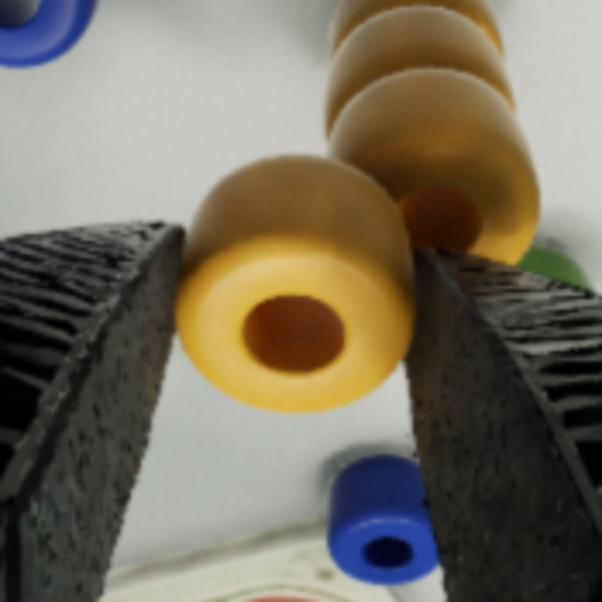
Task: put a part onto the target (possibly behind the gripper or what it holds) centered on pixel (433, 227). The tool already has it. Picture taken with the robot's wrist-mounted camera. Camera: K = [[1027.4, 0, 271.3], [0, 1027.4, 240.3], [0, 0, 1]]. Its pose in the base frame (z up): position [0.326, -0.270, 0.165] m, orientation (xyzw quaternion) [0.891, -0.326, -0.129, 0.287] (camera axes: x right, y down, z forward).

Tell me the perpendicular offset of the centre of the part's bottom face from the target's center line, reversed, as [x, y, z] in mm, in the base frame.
[13.8, -10.4, 0.0]

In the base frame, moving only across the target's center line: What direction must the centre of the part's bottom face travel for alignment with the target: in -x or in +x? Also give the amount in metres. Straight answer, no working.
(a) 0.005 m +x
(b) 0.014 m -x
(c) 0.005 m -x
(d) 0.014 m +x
d

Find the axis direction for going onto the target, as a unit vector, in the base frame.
[0.00, 0.00, -1.00]
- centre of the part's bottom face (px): (297, 237)
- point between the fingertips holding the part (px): (295, 267)
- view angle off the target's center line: 36°
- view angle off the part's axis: 36°
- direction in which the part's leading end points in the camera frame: [0.05, -0.59, 0.81]
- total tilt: 1°
